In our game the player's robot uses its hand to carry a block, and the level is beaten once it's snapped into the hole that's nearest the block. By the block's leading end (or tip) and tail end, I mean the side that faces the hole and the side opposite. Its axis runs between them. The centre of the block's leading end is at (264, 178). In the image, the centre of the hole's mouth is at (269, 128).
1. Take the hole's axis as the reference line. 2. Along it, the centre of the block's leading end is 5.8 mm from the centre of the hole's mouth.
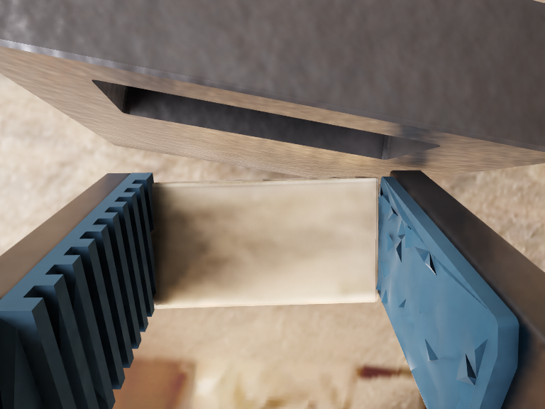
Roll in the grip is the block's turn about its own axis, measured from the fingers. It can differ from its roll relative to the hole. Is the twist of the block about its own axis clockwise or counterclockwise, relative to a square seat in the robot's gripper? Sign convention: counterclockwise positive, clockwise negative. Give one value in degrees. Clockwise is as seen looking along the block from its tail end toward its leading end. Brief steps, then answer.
Across its leading end, its midline runs from (158, 182) to (370, 175)
Square in the fingers, that would run from (158, 182) to (369, 175)
So it's rolled about 0°
Answer: 0
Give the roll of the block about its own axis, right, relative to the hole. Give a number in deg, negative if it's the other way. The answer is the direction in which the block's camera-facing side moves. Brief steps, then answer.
Across its leading end, its midline runs from (158, 182) to (370, 175)
Matched to the hole, that would run from (154, 182) to (364, 175)
So it's rolled about 10° left
Answer: -10
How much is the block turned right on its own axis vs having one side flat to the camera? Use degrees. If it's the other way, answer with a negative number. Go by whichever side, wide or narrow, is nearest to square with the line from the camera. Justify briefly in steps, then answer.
Across its leading end, its midline runs from (158, 182) to (370, 175)
Square to the camera, that would run from (157, 182) to (369, 175)
So it's rolled about 2° left
Answer: -2
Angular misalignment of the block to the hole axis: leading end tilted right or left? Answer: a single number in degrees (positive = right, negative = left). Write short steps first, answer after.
Leading end at (264, 178)
20 mm back along its center line: (267, 273)
If it were straight, that would be at (250, 275)
The difference has a component of 17.2 px right
At about 4.81 px/mm, that's 17.2 / 4.81 = 3.6 mm
Its tail end leans asin(3.6 / 20) = 10° that way, so its leading end points left
Answer: -10
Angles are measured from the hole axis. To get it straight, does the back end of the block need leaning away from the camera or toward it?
Toward the camera
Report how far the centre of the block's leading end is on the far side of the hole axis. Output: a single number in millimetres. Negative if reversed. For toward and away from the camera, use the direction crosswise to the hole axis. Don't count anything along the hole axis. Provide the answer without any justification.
21.5
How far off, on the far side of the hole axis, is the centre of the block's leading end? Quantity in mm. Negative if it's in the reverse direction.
21.5
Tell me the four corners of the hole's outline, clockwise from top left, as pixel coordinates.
(89, 78), (443, 145), (386, 160), (122, 113)
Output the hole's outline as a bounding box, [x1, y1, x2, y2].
[89, 78, 443, 160]
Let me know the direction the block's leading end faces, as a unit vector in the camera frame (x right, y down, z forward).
[-0.03, -1.00, -0.08]
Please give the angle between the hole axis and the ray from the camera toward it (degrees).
77°
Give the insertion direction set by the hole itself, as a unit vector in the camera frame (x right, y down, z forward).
[0.14, -0.99, 0.03]
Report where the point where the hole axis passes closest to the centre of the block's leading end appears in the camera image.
(264, 165)
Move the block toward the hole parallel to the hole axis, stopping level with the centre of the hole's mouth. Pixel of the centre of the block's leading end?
(268, 151)
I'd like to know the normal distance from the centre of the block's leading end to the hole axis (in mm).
21.5 mm
